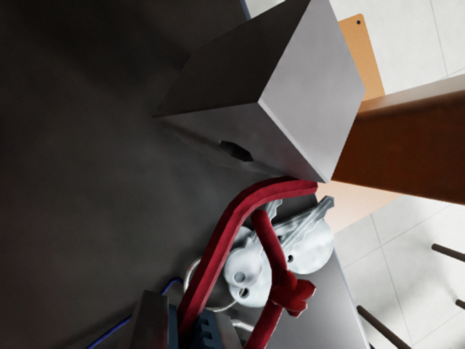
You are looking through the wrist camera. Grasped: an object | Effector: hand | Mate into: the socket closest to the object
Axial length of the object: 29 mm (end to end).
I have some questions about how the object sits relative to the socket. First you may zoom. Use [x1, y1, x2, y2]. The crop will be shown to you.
[150, 119, 380, 349]
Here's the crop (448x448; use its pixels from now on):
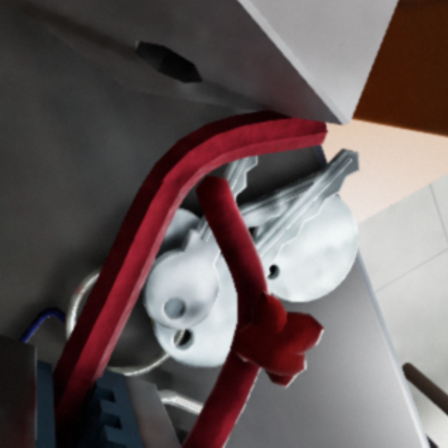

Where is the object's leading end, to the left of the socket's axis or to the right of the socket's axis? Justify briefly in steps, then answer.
Leading end at x=174, y=164, socket at x=167, y=63
Gap along the axis ≈ 11.7 mm
Pushed straight in, it lands at x=213, y=84
Its miss has a component of 50.0 px right
Scale that way ≈ 7.59 px/mm
Offset = 50.0 / 7.59 = 6.6 mm
So: Right

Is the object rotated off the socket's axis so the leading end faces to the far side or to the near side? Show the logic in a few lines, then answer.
If it were straight, the object would be seen about 82° from end-on
It's seen about 88° from end-on
Its tail end leans 88 - 82 = 6° to the far side, so its leading end points to the near side
So: Near side

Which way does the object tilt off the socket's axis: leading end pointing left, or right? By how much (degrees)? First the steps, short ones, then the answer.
Leading end at x=174, y=164
20 mm back along its center line: x=102, y=317
If it were straight, that would be at x=98, y=320
The difference has a component of 2.9 px right
At about 8.57 px/mm, that's 2.9 / 8.57 = 0.3 mm
Its tail end leans asin(0.3 / 20) = 1° that way, so its leading end points left
So: Left, 1 degree
